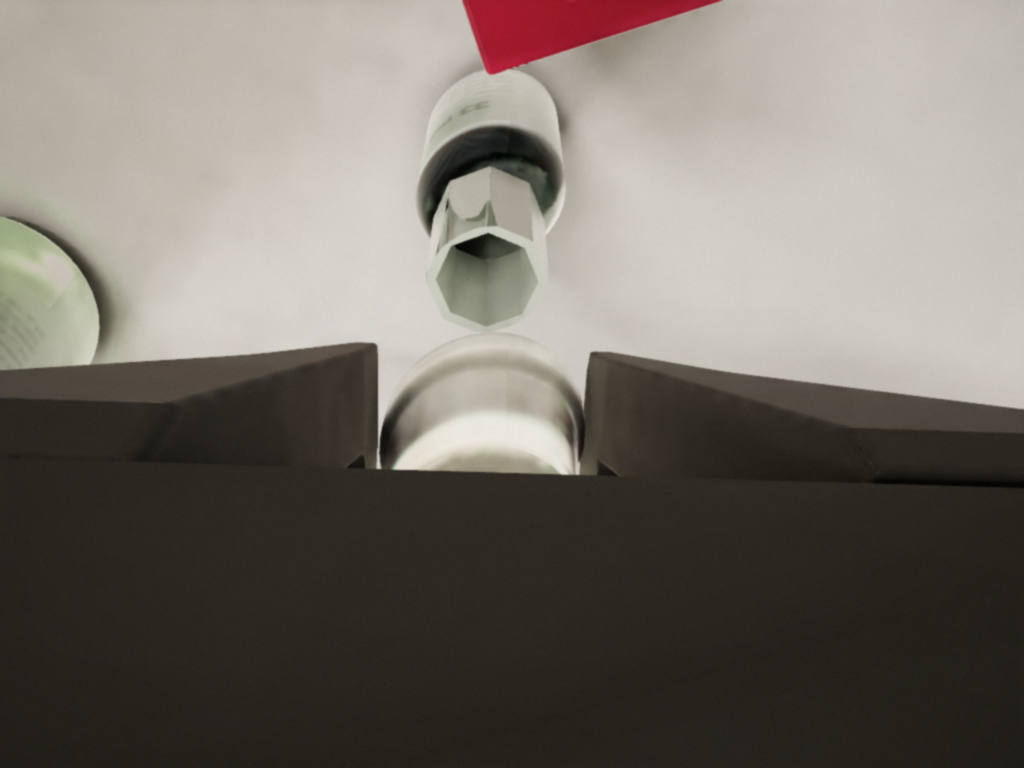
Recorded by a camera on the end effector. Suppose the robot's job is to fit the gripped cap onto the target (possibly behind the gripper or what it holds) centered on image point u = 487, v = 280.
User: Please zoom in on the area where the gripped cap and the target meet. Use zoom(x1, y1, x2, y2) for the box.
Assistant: zoom(240, 90, 720, 570)
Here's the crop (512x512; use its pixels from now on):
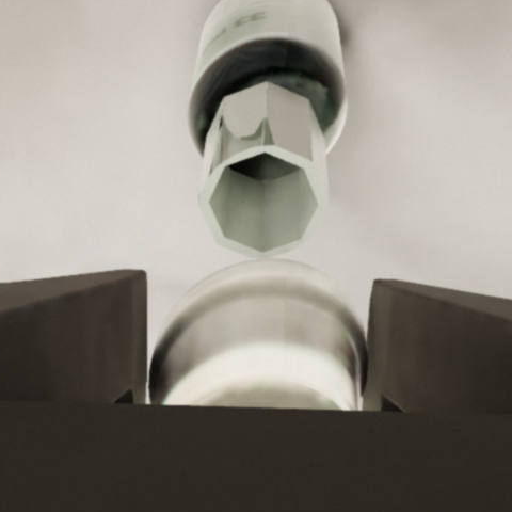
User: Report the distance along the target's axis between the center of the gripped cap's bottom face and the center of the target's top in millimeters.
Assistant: 42.4 mm
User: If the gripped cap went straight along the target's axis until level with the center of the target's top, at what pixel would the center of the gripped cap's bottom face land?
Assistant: [264, 185]
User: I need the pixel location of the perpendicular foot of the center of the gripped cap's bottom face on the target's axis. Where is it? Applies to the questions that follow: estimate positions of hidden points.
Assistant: [259, 373]
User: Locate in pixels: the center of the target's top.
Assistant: [264, 203]
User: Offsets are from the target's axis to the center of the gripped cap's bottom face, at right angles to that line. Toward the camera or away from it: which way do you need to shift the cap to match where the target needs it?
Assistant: Away
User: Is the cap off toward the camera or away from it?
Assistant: toward
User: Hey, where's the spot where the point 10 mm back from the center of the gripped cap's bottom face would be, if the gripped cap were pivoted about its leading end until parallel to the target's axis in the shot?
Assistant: [257, 405]
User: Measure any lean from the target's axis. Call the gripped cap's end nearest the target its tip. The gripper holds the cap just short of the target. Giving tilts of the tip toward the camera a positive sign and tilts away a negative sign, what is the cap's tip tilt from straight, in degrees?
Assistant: -11°
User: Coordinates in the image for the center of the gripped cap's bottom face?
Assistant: [259, 351]
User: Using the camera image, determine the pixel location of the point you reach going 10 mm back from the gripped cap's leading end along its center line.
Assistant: [257, 388]
